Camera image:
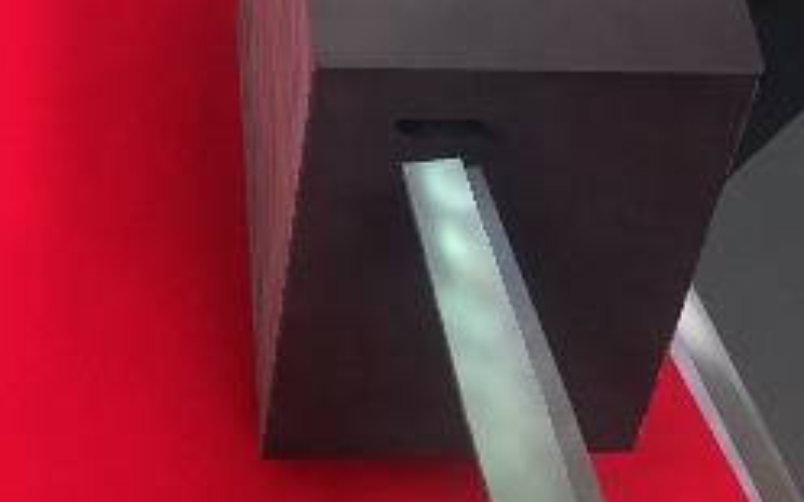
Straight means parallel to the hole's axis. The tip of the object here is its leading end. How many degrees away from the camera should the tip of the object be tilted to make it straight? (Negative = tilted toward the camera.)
5°
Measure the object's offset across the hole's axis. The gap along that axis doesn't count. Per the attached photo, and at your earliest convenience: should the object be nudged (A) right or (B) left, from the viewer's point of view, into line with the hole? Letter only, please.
A
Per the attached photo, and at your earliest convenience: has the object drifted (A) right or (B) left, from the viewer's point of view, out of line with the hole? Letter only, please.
B
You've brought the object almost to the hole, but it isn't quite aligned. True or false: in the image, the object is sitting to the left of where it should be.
True
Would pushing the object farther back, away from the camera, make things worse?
No
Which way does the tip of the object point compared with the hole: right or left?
Left
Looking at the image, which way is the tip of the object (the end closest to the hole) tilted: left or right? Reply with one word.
left
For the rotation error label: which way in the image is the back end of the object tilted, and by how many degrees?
Right, 8°
